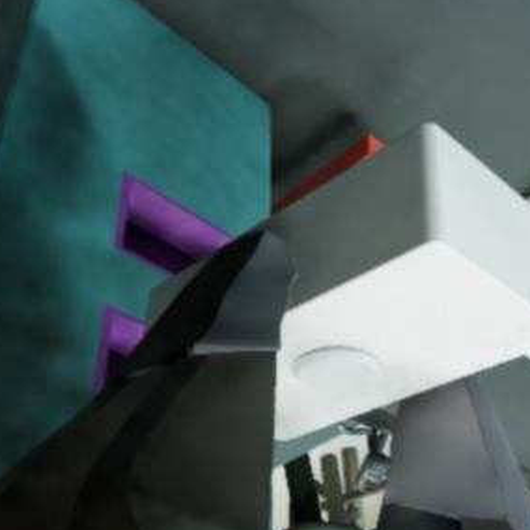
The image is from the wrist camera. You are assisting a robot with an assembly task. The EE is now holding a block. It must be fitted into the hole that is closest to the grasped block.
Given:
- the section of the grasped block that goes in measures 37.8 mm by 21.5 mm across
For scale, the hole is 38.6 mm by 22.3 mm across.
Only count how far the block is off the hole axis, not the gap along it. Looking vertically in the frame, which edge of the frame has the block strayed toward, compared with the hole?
The bottom edge

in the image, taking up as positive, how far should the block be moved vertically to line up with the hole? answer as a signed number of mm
+1.1 mm

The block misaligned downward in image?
Yes

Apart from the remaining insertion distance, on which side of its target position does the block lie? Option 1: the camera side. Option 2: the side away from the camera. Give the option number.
1

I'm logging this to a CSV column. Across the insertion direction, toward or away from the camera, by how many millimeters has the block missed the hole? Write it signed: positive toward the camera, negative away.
8.4

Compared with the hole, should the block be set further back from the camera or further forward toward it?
Further back

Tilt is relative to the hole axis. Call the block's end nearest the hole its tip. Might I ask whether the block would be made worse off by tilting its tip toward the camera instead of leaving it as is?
No

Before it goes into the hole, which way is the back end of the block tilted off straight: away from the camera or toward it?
The back end is tilted 5° toward the camera.

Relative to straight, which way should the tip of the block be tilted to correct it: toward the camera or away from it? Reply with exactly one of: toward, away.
toward

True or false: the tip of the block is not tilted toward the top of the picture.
False

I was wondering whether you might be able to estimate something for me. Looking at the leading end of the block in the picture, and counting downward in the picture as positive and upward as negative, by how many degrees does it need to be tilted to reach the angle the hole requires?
+3°

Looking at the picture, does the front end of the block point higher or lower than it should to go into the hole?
higher

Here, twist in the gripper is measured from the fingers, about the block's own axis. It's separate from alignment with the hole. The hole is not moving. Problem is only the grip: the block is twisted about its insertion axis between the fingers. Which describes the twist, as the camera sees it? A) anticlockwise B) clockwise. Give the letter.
A

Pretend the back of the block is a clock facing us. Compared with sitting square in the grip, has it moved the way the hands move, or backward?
It has moved backward, 7°.

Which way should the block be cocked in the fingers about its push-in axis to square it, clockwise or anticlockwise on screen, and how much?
clockwise, 7°
